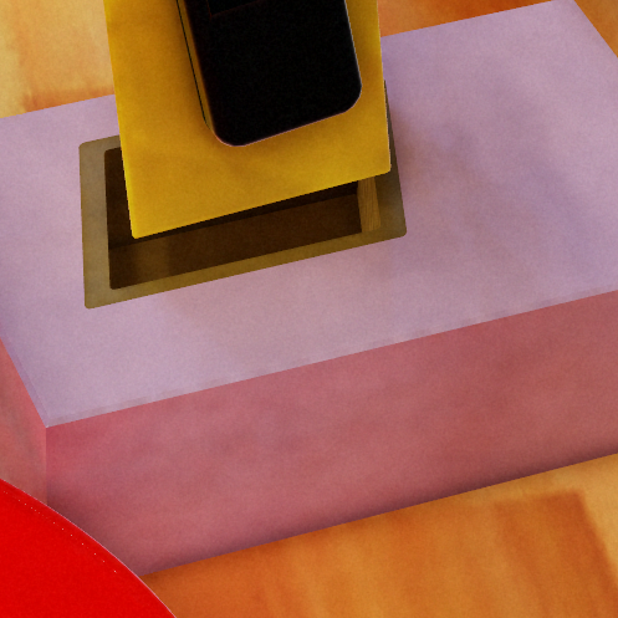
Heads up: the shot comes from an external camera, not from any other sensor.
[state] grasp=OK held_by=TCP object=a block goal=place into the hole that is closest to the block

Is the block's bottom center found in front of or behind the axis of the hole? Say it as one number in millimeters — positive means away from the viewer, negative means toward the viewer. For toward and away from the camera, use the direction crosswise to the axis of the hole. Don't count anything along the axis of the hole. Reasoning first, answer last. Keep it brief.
Bottom at (259, 159), hole at (240, 188)
Gap along the axis ≈ 4.0 mm
Pushed straight in, it lands at (258, 181)
Its miss has a component of 7.8 px away from the viewer
Scale that way ≈ 4.43 px/mm
Offset = 7.8 / 4.43 = 1.8 mm
Final answer: 1.8
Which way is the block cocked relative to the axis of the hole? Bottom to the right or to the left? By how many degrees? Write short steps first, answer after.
Bottom at (259, 159)
10 mm back along its center line: (252, 96)
If it were straight, that would be at (261, 103)
The difference has a component of 8.8 px to the left
At about 7.13 px/mm, that's 8.8 / 7.13 = 1.2 mm
Its tail end leans asin(1.2 / 10) = 7° that way, so its bottom points to the right
Final answer: 7 deg right
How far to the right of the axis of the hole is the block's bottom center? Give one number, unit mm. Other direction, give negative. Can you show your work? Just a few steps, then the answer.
Bottom at (259, 159), hole at (240, 188)
Gap along the axis ≈ 4.0 mm
Pushed straight in, it lands at (258, 181)
Its miss has a component of 17.2 px to the right
Scale that way ≈ 7.03 px/mm
Offset = 17.2 / 7.03 = 2.4 mm
Final answer: 2.4
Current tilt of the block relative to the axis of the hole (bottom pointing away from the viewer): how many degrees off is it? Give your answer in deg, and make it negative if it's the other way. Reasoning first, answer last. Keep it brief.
If it were straight, the block would be seen about 51° from end-on
It's seen about 63° from end-on
Its tail end leans 63 - 51 = 12° away from the viewer, so its bottom points toward the viewer
Final answer: -12
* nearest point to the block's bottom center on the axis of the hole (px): (241, 166)
